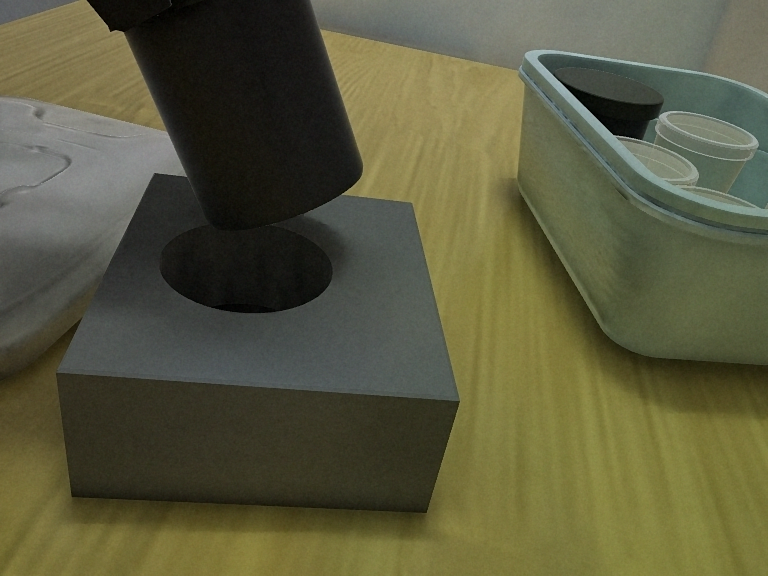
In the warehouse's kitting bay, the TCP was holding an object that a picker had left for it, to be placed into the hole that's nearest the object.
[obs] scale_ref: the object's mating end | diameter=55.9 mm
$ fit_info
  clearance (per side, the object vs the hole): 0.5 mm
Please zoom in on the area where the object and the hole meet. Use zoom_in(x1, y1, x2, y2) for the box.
zoom_in(70, 0, 520, 450)
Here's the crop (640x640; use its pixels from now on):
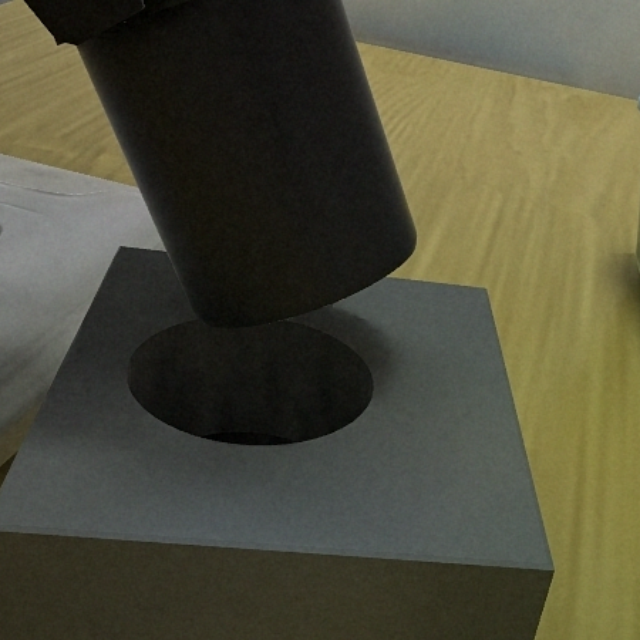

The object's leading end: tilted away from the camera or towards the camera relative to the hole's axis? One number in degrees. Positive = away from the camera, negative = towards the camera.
-10

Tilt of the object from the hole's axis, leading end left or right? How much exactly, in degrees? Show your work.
Leading end at [309, 279]
50 mm back along its center line: [229, 68]
If it were straight, that would be at [329, 66]
The difference has a component of 100.8 px left
At about 4.77 px/mm, that's 100.8 / 4.77 = 21.1 mm
Its rear end leans asin(21.1 / 50) = 25° that way, so its leading end points right
Answer: 25° right

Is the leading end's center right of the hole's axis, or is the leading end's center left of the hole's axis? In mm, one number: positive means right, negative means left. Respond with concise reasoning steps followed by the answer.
Leading end at [309, 279], hole at [253, 374]
Gap along the axis ≈ 19.1 mm
Pushed straight in, it lands at [302, 347]
Its miss has a component of 46.7 px right
Scale that way ≈ 4.19 px/mm
Offset = 46.7 / 4.19 = 11.1 mm
Answer: 11.1

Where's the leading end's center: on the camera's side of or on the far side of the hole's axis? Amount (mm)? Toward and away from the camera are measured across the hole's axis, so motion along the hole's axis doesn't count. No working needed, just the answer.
14.3 mm to the far side

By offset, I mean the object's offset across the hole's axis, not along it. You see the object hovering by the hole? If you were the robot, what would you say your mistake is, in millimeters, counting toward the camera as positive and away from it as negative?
-14.3 mm

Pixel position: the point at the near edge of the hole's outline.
[244, 445]

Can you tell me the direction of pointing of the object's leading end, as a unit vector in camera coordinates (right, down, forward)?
[0.29, 0.86, 0.43]
